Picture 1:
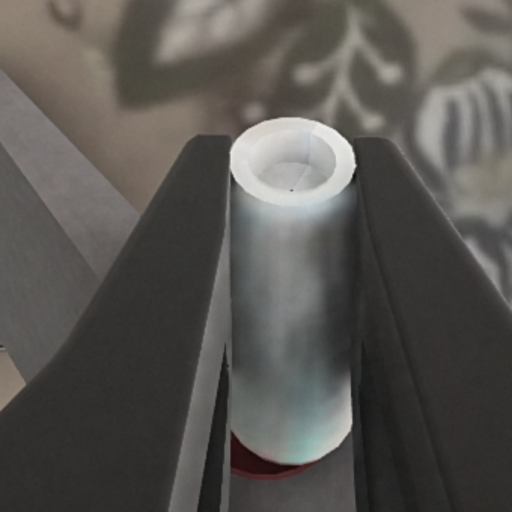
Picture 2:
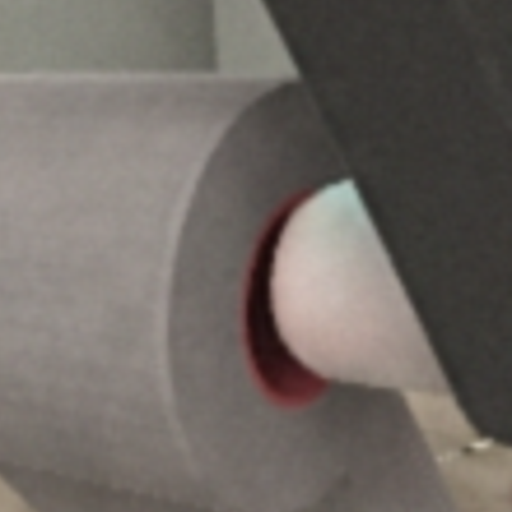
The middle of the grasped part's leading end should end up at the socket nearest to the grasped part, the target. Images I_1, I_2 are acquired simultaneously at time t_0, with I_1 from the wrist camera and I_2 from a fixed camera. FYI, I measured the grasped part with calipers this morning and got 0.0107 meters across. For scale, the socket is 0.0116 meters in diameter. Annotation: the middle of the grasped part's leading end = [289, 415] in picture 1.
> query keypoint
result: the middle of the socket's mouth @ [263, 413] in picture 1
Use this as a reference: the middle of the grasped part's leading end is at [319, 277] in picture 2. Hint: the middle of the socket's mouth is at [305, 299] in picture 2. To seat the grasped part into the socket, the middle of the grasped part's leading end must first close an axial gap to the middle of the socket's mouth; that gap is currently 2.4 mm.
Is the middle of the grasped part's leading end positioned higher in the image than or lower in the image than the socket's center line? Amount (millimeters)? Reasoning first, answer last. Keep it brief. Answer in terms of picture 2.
Leading end at [319, 277], socket at [305, 299]
Gap along the axis ≈ 2.4 mm
Pushed straight in, it lands at [282, 273]
Its miss has a component of 23.1 px toward the top of the picture
Scale that way ≈ 17.63 px/mm
Offset = 23.1 / 17.63 = 1.3 mm
Final answer: 1.3 mm higher
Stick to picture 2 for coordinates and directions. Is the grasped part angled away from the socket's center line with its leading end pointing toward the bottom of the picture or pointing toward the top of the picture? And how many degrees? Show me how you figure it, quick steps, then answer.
Leading end at [319, 277]
10 mm back along its center line: [485, 296]
If it were straight, that would be at [485, 298]
The difference has a component of 1.6 px toward the top of the picture
At about 19.43 px/mm, that's 1.6 / 19.43 = 0.1 mm
Its back end leans asin(0.1 / 10) = 1° that way, so its leading end points toward the bottom of the picture
Final answer: 1 degree down
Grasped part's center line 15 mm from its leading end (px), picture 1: [290, 288]
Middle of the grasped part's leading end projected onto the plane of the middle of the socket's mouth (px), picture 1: [289, 434]
